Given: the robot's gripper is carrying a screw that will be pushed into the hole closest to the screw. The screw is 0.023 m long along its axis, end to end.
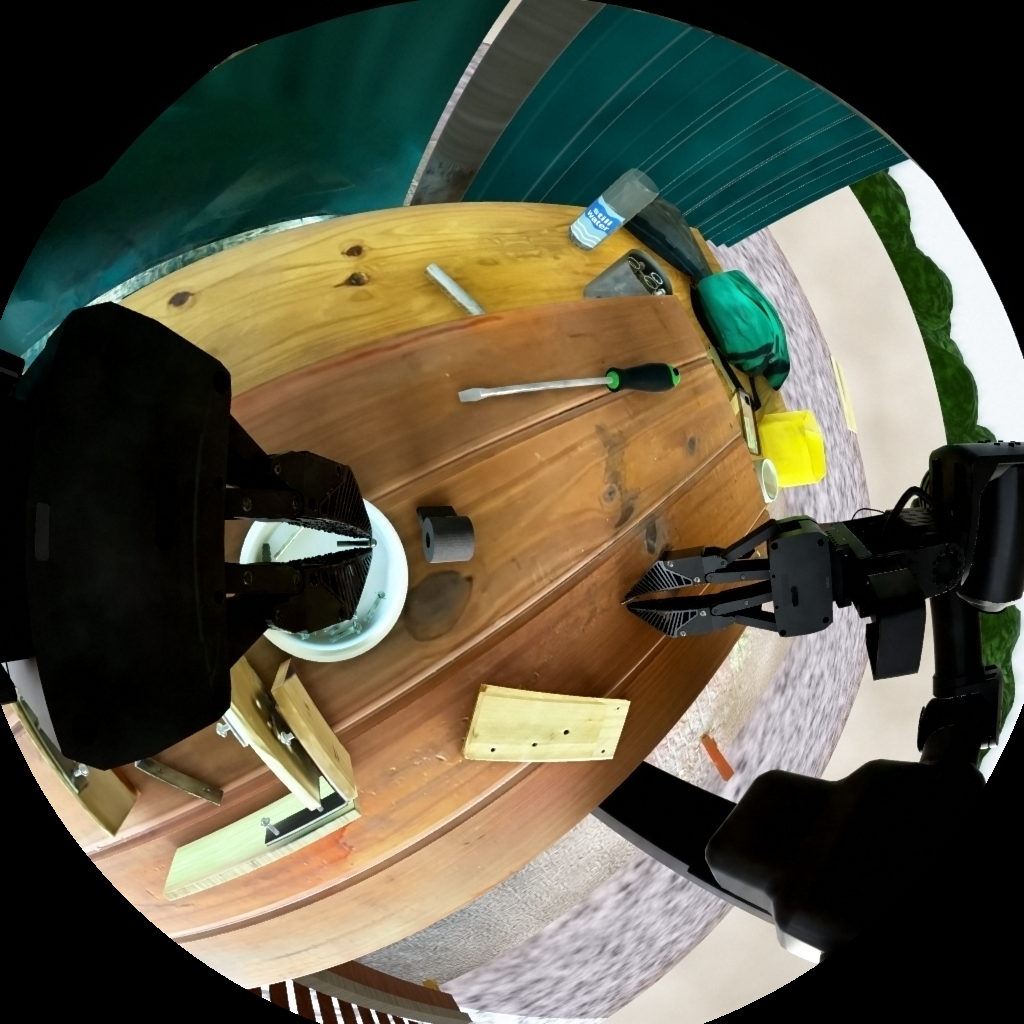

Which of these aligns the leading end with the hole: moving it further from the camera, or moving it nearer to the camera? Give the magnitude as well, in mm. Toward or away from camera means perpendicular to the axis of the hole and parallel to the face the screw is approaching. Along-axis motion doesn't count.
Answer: Unclear from this view: probably between 3 mm further and 13 mm further. A closer look or another angle would help.

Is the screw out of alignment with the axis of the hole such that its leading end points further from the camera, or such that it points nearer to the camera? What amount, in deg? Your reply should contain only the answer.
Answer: Nearer, 13°

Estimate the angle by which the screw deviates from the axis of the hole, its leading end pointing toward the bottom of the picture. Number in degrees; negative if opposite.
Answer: 1
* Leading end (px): [376, 542]
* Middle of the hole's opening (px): [427, 540]
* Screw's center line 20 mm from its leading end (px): [341, 543]
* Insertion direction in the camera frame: [0.89, -0.02, 0.46]
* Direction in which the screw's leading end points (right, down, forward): [0.97, -0.03, 0.26]
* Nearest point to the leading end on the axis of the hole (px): [375, 542]
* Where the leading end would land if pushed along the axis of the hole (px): [431, 540]
